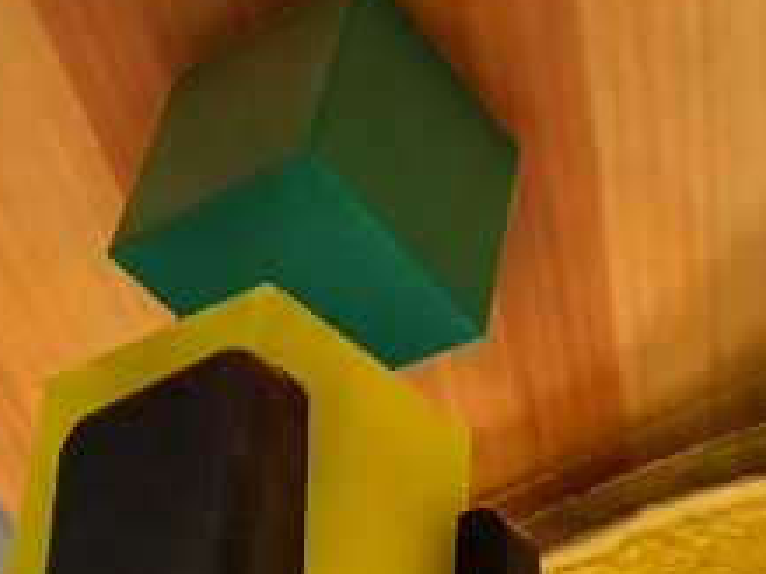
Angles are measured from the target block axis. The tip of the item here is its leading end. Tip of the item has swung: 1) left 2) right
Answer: 1
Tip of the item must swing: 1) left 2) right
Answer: 2
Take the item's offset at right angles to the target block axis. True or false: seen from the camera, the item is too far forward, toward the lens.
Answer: True
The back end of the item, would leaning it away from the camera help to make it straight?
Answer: No
